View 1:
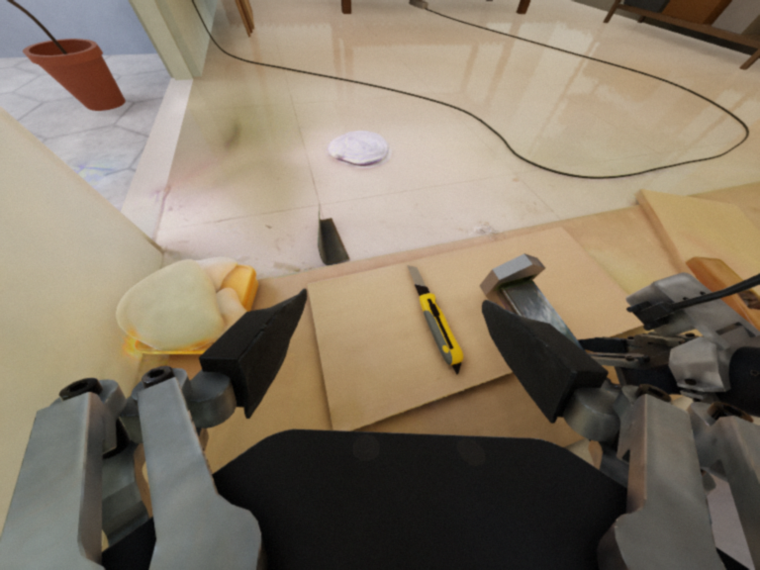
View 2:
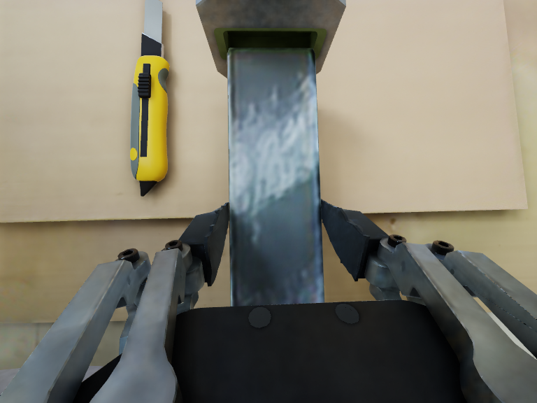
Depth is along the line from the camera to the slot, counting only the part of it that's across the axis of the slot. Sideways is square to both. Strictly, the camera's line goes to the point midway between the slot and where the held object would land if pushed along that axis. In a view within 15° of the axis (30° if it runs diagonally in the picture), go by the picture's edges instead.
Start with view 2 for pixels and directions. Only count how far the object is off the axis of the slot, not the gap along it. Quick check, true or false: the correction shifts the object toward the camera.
True

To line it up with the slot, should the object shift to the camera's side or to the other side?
the camera's side

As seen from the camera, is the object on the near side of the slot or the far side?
far
